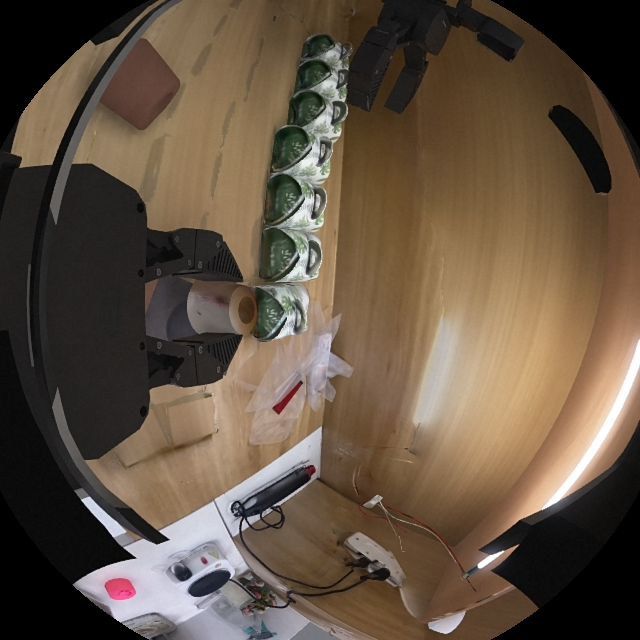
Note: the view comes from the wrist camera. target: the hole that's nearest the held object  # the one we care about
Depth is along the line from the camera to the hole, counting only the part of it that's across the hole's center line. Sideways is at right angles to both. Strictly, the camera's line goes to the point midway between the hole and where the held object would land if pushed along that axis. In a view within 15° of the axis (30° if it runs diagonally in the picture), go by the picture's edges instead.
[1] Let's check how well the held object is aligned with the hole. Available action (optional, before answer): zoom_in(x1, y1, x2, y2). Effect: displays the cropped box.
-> zoom_in(120, 200, 290, 370)
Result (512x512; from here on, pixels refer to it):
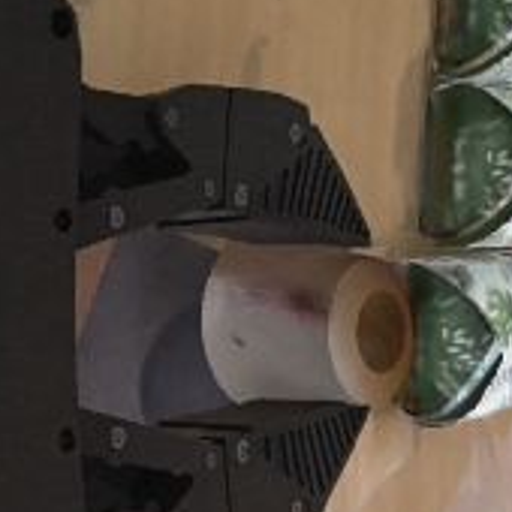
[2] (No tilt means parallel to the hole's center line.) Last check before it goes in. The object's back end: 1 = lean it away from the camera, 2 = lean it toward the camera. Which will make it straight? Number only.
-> 2
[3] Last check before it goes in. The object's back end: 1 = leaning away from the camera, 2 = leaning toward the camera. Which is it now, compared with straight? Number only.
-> 1
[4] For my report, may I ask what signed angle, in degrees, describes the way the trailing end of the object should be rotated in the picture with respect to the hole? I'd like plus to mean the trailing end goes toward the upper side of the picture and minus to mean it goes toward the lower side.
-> -17.3°
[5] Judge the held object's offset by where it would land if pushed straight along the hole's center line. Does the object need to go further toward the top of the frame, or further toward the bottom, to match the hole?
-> Further toward the bottom
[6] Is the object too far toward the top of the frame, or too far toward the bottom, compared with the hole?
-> Too far toward the top
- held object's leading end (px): (266, 319)
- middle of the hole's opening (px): (218, 383)
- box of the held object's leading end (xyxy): [198, 228, 323, 410]
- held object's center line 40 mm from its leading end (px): (373, 318)
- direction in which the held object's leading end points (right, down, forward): [-0.94, -0.03, 0.33]
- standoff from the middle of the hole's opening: 21 mm
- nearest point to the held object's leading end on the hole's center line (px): (247, 402)
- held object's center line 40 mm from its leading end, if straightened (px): (337, 349)
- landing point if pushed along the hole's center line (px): (236, 306)
